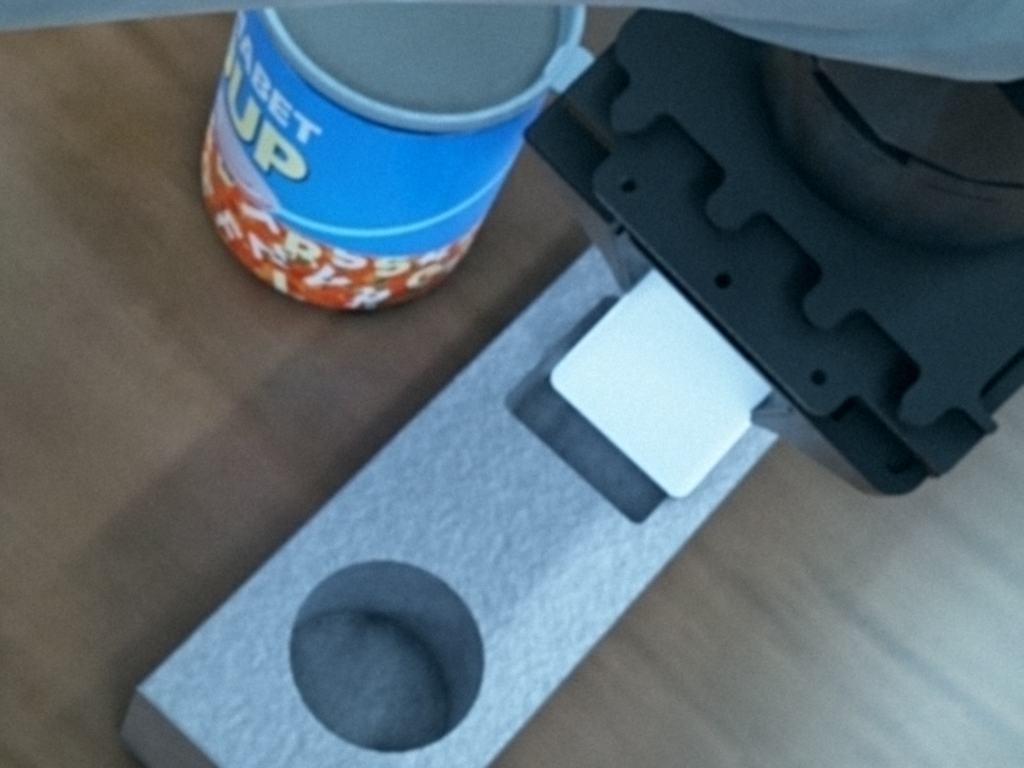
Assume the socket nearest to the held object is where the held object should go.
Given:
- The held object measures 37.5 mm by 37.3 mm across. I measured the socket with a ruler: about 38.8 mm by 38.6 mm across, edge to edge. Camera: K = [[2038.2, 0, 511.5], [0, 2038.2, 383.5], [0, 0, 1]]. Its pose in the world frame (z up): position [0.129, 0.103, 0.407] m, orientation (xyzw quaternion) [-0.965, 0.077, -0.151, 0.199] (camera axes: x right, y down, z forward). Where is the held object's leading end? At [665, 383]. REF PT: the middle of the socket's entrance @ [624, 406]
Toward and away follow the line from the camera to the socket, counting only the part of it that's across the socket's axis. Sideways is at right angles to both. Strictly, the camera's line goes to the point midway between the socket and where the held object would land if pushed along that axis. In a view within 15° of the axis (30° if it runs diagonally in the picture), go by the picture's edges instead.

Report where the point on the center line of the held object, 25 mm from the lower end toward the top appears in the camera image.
[703, 341]
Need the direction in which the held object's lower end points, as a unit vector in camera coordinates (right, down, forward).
[-0.23, 0.34, 0.91]
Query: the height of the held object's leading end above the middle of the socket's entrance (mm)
3.2 mm
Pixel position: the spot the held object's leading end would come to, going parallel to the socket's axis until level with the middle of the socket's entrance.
[660, 389]
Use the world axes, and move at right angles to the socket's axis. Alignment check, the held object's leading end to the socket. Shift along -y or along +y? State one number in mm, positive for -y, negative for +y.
+3.0
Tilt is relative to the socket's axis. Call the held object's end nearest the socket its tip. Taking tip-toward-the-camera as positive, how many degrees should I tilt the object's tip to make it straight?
4 degrees
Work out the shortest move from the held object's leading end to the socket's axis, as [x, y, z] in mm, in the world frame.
[-9.1, -3.0, 0.0]
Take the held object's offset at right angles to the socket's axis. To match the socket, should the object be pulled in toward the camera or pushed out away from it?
Pulled in
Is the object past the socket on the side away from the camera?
Yes
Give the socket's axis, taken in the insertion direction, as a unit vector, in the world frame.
[0.00, 0.00, -1.00]
